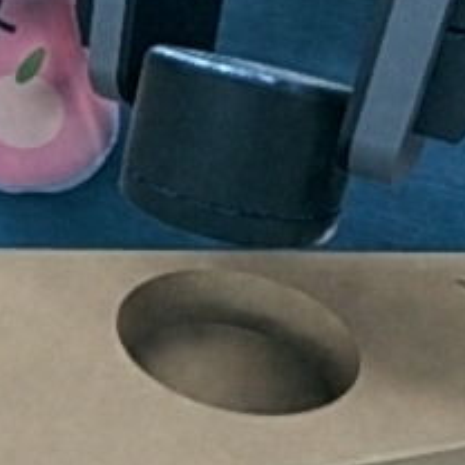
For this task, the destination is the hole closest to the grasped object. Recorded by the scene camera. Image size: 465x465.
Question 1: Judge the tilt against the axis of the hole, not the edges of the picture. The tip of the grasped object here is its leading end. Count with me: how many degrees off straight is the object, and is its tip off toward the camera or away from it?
3 degrees, toward the camera.
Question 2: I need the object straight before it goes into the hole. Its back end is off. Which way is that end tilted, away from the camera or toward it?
Away from the camera.
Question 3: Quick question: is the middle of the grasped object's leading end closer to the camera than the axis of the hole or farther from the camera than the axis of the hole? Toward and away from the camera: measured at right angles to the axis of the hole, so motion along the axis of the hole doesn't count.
farther
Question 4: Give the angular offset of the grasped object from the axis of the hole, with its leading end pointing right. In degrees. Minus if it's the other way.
-2
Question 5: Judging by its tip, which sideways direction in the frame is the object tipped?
Left
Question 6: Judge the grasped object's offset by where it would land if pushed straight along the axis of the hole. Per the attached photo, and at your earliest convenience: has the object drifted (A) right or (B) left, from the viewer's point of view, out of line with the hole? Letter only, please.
B
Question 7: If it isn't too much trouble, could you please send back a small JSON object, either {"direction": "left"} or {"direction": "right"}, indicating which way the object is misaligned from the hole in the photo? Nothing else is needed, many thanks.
{"direction": "left"}
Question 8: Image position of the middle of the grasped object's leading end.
(228, 204)
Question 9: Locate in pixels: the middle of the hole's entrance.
(239, 327)
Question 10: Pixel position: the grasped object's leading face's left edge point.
(123, 179)
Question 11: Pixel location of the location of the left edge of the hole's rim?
(121, 302)
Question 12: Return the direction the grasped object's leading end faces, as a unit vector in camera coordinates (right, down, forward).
[-0.21, 0.92, 0.32]
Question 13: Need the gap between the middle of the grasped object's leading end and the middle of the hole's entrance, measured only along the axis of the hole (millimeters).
18.0
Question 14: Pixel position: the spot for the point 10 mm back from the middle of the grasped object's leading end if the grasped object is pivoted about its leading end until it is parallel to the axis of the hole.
(241, 135)
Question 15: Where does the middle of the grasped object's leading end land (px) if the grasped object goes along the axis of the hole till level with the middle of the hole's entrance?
(207, 312)
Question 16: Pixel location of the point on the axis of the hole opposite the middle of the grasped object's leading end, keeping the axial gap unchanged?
(264, 217)
